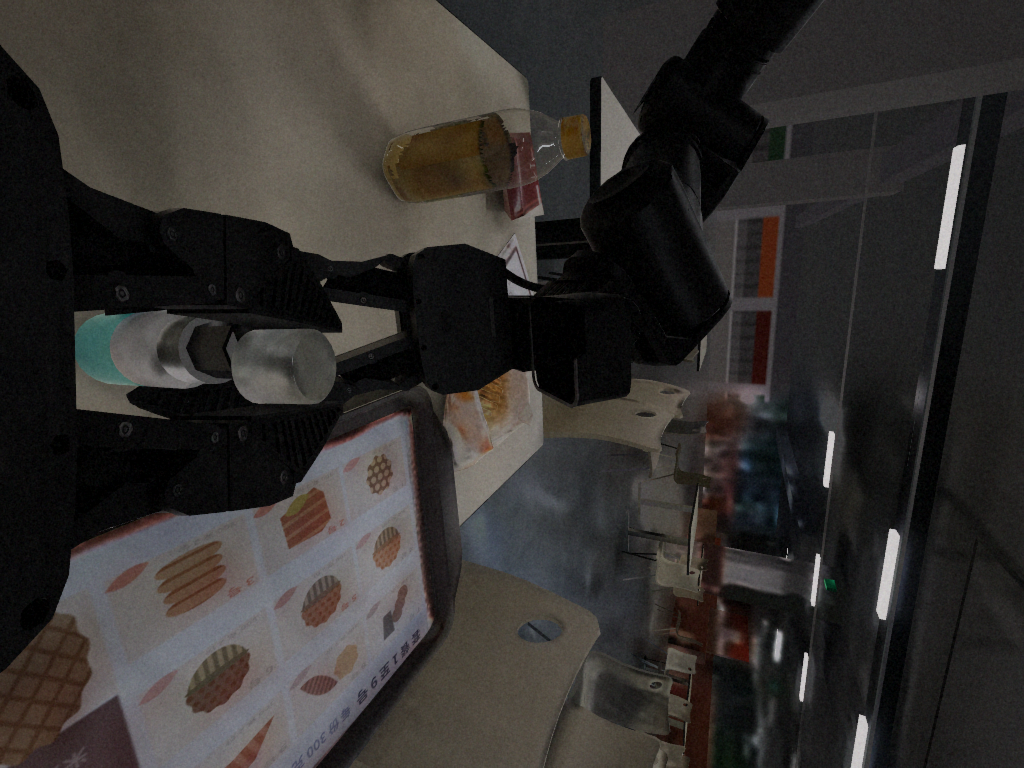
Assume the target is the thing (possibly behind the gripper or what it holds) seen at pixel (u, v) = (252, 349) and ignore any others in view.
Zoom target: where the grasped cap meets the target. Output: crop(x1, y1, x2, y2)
crop(210, 310, 360, 460)
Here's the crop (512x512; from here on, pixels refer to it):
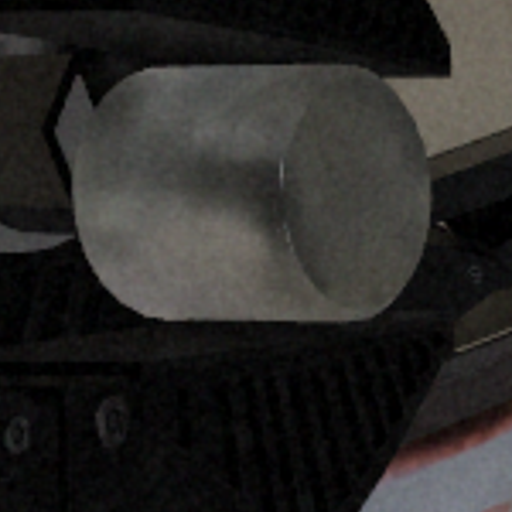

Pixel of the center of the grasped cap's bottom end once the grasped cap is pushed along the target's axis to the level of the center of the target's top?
[144, 192]

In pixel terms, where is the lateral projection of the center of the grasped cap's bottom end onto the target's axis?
[172, 134]

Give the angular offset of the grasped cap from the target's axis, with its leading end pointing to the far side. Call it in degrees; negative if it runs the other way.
-12.5

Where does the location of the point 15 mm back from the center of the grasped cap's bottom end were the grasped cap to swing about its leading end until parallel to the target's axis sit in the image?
[261, 196]

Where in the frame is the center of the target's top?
[143, 134]

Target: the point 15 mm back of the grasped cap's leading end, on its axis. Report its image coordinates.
[282, 193]

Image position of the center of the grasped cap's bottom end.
[173, 193]

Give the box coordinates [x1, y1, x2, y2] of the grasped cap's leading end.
[72, 67, 260, 320]

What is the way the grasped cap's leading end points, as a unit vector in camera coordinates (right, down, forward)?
[-0.98, -0.01, 0.22]

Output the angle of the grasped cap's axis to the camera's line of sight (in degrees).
49.2

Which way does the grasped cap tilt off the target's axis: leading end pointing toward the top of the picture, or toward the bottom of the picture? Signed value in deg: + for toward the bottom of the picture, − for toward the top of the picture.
+1.0
